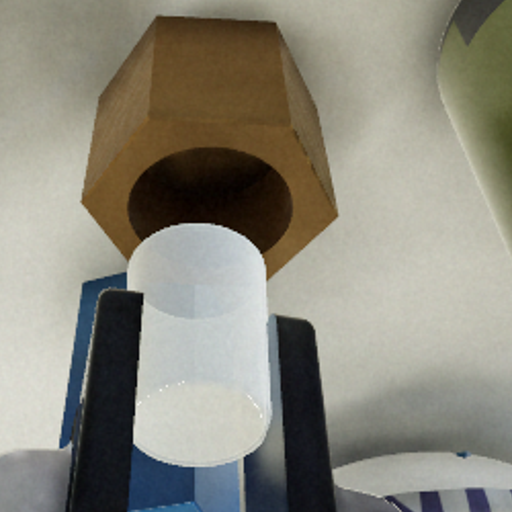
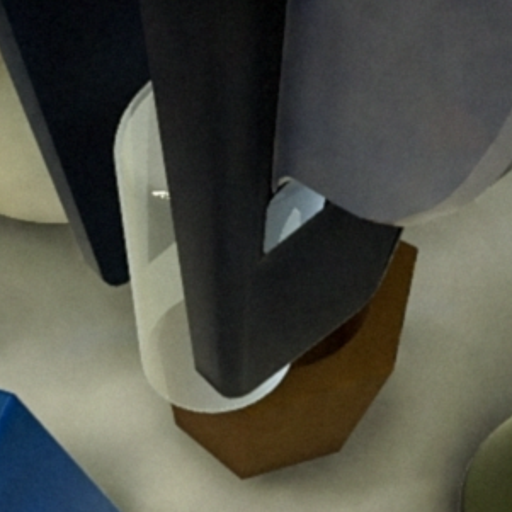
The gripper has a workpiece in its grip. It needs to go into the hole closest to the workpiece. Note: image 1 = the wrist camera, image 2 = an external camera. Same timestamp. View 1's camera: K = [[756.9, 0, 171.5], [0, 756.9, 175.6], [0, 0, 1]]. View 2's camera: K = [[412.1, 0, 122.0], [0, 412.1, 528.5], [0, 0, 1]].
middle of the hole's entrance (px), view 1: (209, 211)
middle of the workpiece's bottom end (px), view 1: (196, 274)
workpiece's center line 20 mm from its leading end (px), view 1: (197, 364)
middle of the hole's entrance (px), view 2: (281, 296)
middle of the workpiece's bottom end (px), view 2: (214, 347)
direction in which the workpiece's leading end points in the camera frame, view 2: [0.18, 0.27, 0.95]
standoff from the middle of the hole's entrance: 1 mm
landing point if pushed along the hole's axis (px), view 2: (215, 352)
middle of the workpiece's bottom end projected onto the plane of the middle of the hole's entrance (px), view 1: (196, 268)
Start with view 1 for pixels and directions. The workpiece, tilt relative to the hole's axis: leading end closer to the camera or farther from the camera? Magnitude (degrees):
4° farther
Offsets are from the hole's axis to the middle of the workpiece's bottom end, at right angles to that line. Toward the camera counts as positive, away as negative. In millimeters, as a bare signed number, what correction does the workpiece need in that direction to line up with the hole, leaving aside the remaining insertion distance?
14
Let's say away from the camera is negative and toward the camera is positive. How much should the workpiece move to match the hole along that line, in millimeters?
+14 mm
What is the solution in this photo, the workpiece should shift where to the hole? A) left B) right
B
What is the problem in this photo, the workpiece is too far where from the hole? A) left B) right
A
